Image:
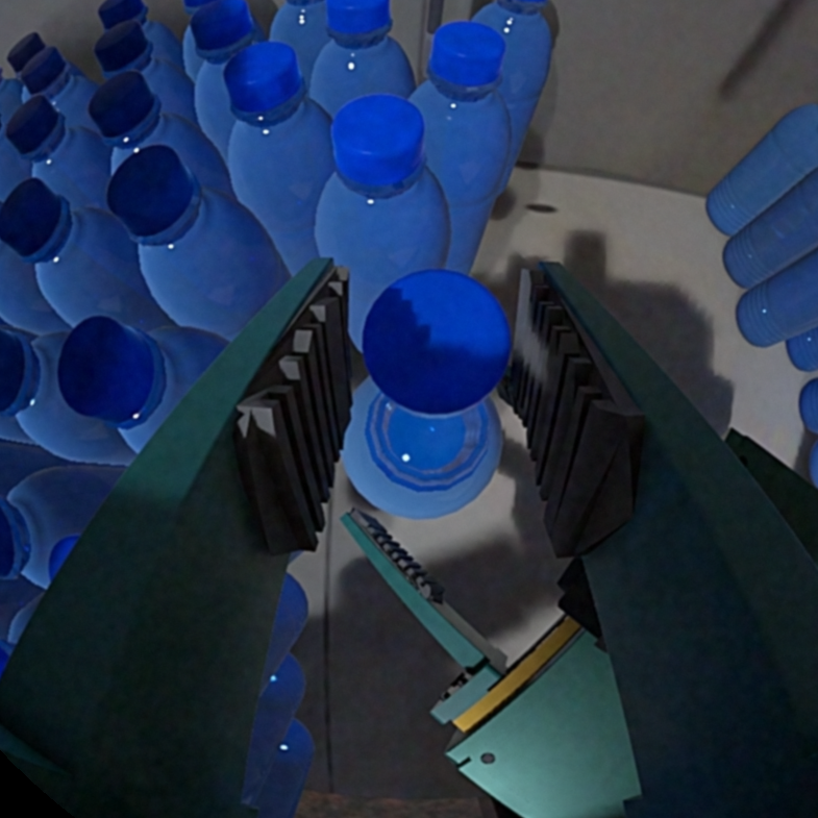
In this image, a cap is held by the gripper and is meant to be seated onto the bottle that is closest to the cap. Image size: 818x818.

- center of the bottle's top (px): (432, 424)
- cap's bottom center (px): (436, 351)
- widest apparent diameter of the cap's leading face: 135 px
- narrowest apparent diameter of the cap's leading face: 132 px
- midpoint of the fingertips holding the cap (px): (435, 321)
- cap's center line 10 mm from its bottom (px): (436, 341)
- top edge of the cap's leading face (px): (436, 286)
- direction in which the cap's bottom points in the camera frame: [-0.03, 0.23, 0.97]
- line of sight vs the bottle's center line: 6°
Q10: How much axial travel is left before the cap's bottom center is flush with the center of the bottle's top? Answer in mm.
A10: Unclear from nearly end-on: about 0 to 9 mm. A side view would help.
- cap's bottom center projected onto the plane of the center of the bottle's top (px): (435, 353)
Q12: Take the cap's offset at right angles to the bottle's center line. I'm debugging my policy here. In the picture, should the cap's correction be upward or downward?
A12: Downward
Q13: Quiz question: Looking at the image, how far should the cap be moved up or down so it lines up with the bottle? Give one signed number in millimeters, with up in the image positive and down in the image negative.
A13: -15.5 mm
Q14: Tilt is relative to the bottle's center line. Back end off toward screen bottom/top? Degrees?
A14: Toward screen bottom, 4°
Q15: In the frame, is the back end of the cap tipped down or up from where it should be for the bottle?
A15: down
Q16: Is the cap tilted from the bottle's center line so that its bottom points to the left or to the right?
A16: right
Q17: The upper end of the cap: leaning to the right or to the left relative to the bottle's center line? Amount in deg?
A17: 4° left
